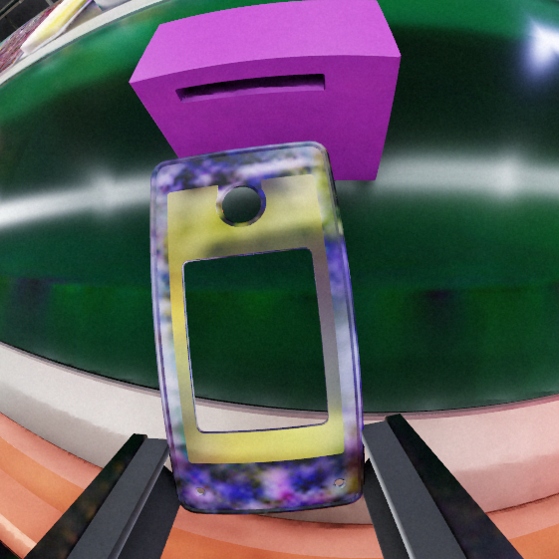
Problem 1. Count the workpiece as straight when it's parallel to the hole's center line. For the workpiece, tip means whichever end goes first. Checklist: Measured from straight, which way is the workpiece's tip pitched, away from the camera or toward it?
The tip is pitched 6° toward the camera.

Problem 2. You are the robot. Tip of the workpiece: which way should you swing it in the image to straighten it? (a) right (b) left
a

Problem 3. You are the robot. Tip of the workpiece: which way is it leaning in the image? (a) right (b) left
b

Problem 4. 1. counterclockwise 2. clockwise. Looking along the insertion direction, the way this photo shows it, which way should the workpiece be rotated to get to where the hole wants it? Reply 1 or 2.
1

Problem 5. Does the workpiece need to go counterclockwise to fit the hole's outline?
Yes
